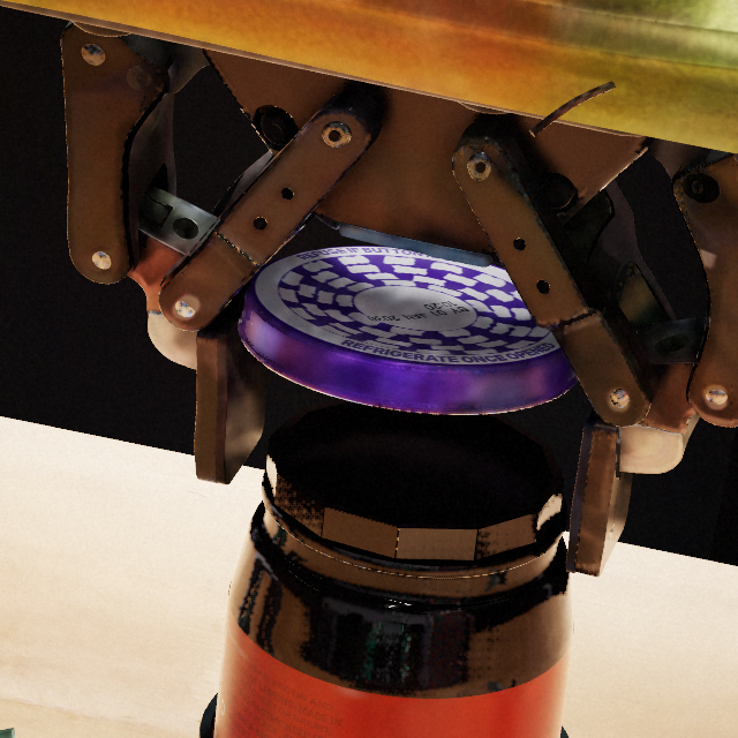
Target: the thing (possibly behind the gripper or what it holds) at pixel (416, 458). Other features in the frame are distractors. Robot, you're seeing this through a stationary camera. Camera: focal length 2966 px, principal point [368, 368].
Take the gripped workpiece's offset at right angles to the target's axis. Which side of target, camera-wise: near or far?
Near.

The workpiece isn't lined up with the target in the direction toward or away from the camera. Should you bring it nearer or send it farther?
Farther

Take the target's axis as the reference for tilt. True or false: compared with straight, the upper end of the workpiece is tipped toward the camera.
False

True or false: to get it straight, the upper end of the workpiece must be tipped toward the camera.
True

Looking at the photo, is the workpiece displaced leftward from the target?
Yes

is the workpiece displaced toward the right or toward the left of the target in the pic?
toward the left
